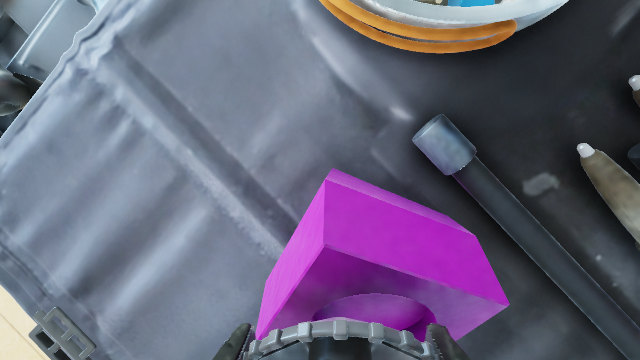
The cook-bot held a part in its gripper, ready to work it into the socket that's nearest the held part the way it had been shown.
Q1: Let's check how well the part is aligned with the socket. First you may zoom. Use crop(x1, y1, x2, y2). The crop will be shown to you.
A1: crop(110, 0, 470, 360)
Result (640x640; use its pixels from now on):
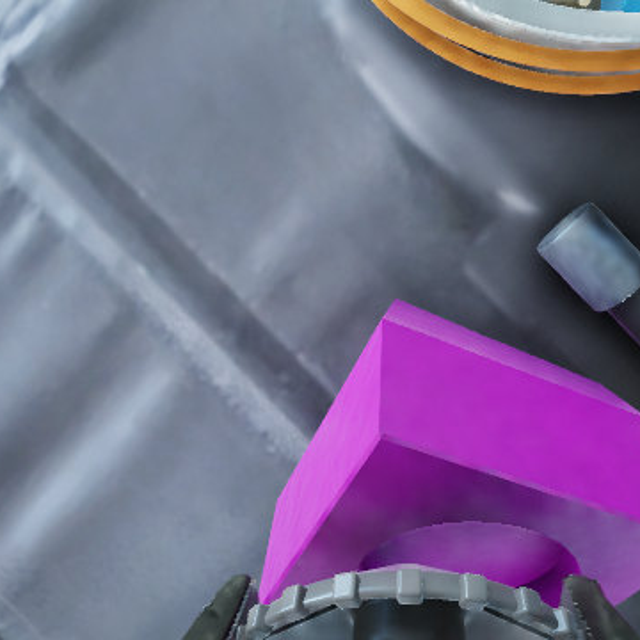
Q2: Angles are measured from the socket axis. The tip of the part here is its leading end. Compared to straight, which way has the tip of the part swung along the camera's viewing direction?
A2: Toward the camera
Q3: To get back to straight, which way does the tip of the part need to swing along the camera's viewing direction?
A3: Away from the camera
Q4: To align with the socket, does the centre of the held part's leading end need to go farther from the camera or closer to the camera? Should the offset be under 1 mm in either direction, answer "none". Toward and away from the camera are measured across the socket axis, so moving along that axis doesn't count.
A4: farther
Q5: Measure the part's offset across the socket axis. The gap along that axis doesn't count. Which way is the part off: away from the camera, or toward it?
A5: toward
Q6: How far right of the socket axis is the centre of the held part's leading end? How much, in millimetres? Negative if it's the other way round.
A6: -10.5
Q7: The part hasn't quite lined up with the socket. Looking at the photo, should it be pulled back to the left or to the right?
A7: It should be pulled back to the right.
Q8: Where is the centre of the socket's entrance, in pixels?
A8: (466, 586)
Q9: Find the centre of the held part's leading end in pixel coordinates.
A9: (407, 579)
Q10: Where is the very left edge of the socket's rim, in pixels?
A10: (355, 588)
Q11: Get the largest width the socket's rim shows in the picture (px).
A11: 227 px
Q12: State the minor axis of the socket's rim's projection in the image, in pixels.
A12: 116 px
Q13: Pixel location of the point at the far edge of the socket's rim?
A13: (466, 637)
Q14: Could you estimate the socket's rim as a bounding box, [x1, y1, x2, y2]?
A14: [354, 521, 581, 637]
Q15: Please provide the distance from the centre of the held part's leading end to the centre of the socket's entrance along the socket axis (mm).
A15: 6.2 mm
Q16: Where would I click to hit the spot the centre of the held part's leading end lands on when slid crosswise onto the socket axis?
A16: (469, 619)
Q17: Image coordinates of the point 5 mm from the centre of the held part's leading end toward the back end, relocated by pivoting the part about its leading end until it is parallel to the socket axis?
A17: (408, 608)
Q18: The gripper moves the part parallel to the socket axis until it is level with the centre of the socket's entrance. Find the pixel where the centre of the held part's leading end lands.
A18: (407, 546)
